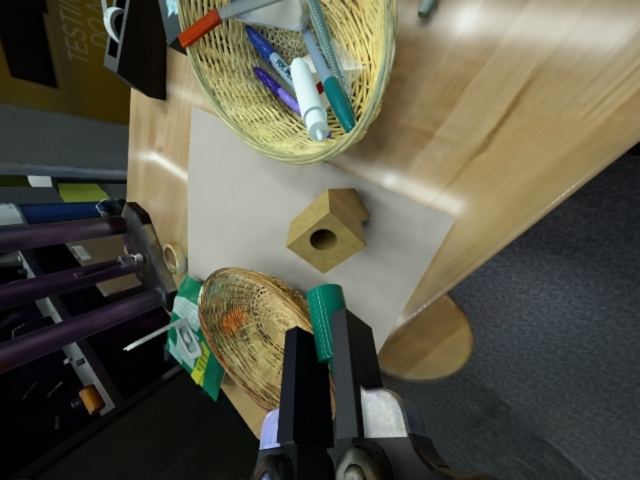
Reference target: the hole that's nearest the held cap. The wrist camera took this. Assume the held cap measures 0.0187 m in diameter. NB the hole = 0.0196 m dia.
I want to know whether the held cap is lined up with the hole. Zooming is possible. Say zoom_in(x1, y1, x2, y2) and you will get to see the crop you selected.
zoom_in(250, 220, 420, 390)
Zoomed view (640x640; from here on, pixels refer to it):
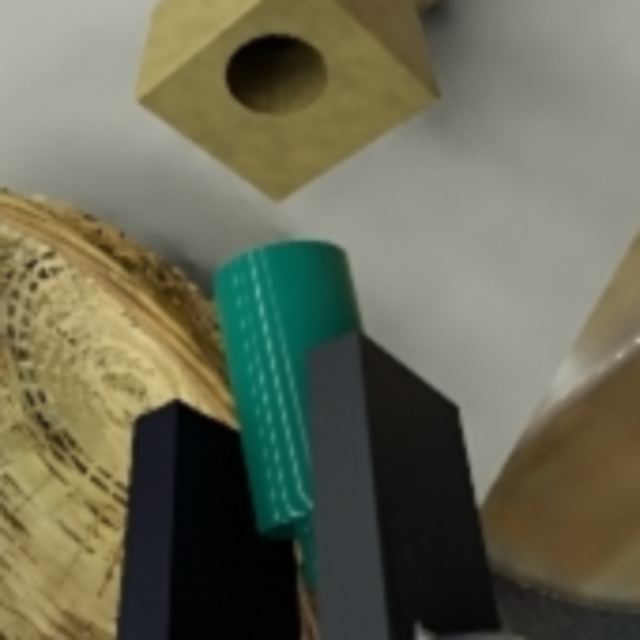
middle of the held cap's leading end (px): [281, 272]
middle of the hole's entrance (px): [276, 76]
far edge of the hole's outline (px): [277, 115]
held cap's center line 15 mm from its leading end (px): [303, 384]
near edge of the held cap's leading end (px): [283, 241]
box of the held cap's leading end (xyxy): [213, 239, 348, 302]
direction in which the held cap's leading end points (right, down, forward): [-0.17, -0.77, 0.61]
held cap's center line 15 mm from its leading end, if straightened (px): [283, 374]
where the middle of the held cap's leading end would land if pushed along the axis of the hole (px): [277, 54]

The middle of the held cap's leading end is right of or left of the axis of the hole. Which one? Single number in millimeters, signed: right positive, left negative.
0.3

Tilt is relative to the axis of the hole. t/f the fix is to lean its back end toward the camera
true

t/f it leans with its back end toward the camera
false

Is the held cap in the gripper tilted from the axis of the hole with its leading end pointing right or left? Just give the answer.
left

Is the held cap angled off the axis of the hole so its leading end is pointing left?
yes

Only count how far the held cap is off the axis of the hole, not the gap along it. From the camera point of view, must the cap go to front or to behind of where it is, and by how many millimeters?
To behind, 5.2 mm
